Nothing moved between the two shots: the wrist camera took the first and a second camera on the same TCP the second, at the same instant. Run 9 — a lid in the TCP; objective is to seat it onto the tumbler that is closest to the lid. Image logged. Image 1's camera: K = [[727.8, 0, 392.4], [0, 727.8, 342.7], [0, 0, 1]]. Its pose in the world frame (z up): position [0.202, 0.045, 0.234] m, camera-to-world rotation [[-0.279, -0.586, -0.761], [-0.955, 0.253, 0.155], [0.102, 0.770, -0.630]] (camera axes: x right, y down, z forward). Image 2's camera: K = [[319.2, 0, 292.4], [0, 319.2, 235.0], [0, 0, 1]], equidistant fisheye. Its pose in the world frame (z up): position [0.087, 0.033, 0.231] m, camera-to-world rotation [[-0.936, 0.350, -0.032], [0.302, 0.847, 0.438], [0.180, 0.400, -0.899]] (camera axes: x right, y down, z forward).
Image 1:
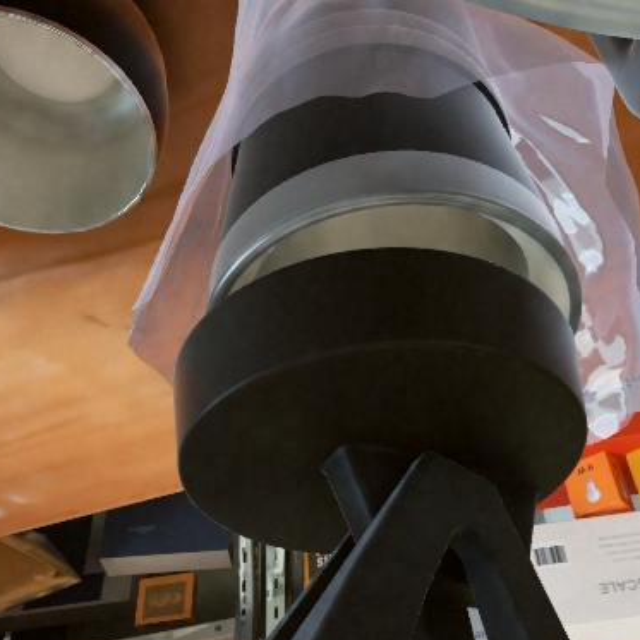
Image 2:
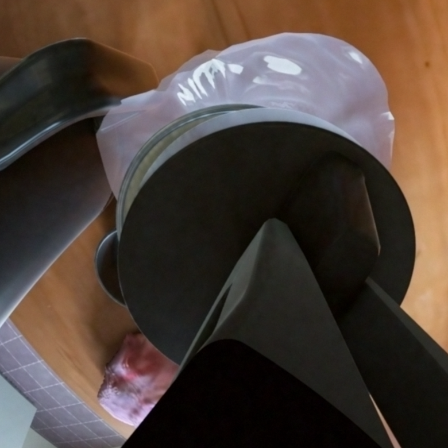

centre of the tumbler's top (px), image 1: x=397, y=344
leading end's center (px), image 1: x=378, y=391
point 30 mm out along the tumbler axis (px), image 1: x=416, y=489
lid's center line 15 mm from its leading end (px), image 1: x=385, y=460
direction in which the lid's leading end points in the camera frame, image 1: [-0.10, -0.77, 0.63]
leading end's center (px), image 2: x=266, y=251
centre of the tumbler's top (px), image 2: x=236, y=233
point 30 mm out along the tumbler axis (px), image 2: x=240, y=294
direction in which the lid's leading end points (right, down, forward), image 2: [-0.18, -0.40, 0.90]
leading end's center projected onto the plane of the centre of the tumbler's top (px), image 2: x=264, y=243
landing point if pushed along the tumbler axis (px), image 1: x=376, y=370
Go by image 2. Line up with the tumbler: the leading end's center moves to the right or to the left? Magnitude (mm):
left, 7.2 mm
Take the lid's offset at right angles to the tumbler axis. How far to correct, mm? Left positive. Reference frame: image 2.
7.2 mm
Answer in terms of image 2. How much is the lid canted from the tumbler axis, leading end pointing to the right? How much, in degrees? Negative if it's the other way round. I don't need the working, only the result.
0
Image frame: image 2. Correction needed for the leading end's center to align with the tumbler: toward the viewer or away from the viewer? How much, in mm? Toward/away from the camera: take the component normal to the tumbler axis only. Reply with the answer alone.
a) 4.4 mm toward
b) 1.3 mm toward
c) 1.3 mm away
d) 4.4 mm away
a
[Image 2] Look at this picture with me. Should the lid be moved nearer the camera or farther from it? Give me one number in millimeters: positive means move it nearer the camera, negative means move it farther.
+4.4 mm
